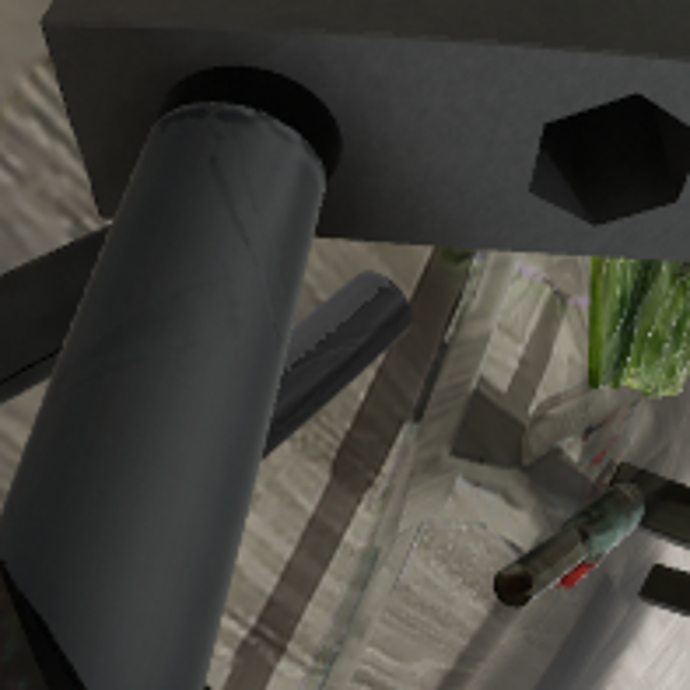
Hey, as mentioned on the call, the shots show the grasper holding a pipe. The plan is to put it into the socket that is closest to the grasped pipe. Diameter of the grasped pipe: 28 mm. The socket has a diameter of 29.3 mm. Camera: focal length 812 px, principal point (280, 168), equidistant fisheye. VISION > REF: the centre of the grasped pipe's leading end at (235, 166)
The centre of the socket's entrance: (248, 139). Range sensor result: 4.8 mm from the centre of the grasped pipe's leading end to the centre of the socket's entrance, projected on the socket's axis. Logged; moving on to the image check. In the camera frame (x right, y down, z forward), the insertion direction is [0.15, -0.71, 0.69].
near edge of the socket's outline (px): (266, 69)
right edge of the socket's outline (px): (338, 163)
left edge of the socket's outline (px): (157, 115)
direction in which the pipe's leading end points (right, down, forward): [0.21, -0.75, 0.63]
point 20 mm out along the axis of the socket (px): (222, 238)
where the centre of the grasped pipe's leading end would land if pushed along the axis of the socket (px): (241, 144)
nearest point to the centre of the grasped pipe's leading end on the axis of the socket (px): (242, 161)
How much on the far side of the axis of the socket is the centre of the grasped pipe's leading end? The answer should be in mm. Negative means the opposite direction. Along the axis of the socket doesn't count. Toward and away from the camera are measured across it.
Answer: 1.4
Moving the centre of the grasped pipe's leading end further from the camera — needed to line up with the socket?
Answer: no
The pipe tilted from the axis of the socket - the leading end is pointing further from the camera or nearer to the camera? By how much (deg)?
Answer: nearer, 5°
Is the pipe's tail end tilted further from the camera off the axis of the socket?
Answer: yes
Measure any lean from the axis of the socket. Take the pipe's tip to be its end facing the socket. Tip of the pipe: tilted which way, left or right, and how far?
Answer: 2° to the right
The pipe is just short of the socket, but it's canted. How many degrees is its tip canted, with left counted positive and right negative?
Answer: -2°
